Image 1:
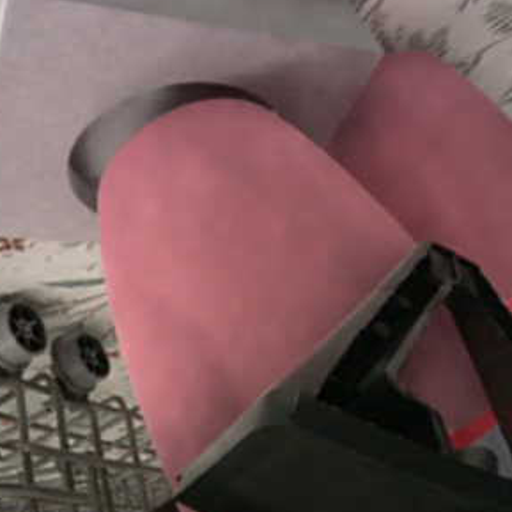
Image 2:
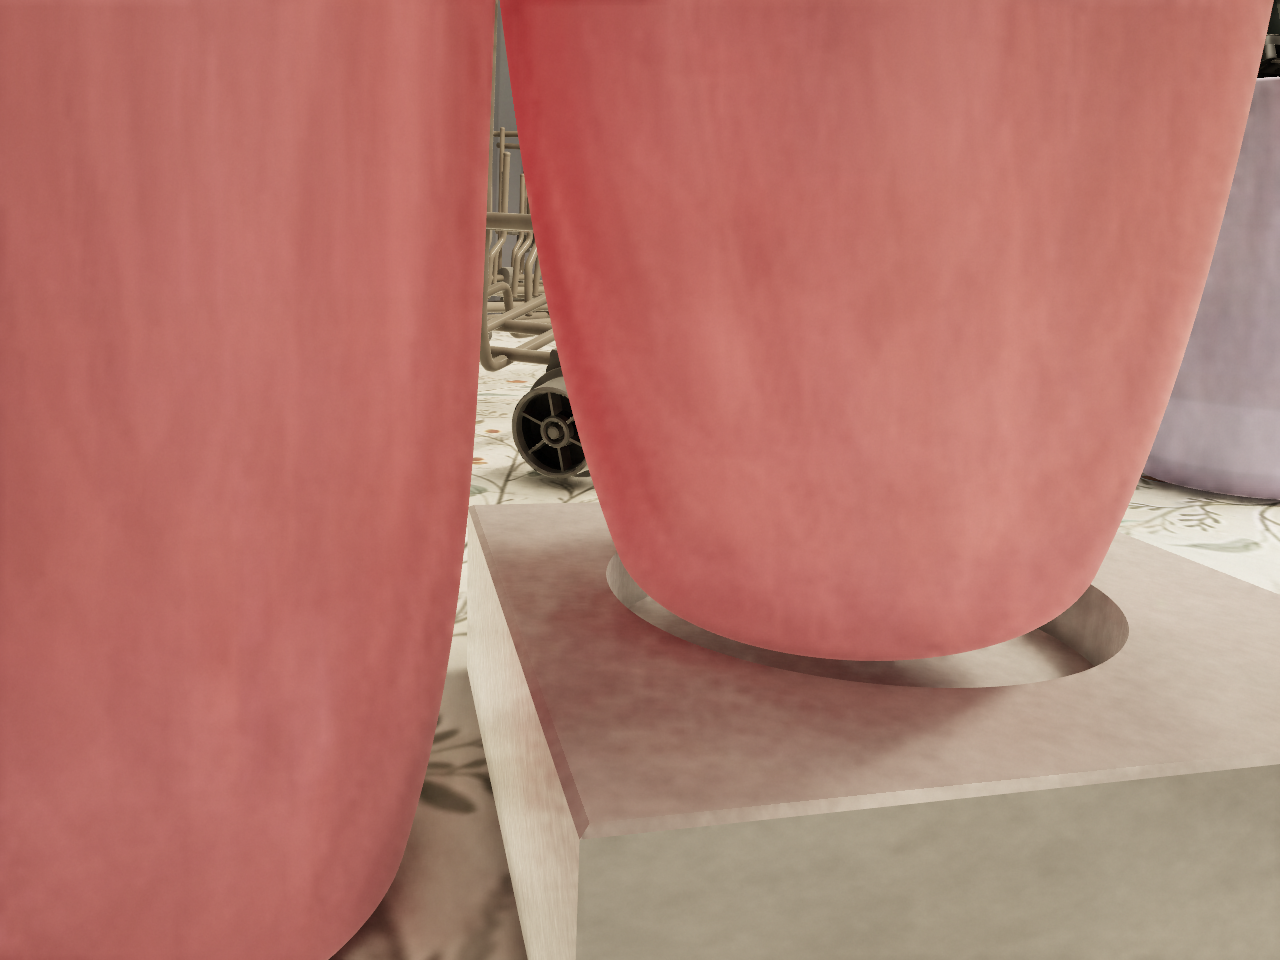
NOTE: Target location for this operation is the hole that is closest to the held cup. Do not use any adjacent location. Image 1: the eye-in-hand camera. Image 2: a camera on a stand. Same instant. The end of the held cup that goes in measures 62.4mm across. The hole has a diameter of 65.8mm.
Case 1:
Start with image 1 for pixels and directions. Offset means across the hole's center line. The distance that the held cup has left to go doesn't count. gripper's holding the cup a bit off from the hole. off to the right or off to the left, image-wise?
to the right

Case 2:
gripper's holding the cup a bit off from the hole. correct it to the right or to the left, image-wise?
to the left

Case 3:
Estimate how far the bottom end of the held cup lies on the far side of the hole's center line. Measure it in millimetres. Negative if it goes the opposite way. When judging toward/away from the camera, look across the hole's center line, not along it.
0

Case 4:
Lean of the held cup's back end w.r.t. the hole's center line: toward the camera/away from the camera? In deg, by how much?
toward, 2.7 degrees

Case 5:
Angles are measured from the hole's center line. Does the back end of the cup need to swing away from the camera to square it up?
Yes
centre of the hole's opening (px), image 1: [178, 163]
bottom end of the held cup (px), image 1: [192, 172]
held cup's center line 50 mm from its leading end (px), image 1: [269, 308]
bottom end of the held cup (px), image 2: [845, 552]
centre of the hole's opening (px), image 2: [854, 581]
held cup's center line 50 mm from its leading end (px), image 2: [857, 144]
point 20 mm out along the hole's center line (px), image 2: [868, 432]
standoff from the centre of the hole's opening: 5 mm
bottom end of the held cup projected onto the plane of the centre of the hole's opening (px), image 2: [842, 587]
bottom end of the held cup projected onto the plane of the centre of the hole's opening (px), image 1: [188, 160]

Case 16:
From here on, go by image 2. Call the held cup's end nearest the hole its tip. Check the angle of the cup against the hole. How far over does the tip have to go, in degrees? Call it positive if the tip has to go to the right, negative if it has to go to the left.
-3.3°

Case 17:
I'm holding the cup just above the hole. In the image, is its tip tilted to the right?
Yes

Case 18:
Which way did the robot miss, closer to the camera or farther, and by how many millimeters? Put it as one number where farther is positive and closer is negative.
-3 mm

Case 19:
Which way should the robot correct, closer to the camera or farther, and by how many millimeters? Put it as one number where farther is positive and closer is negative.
+3 mm
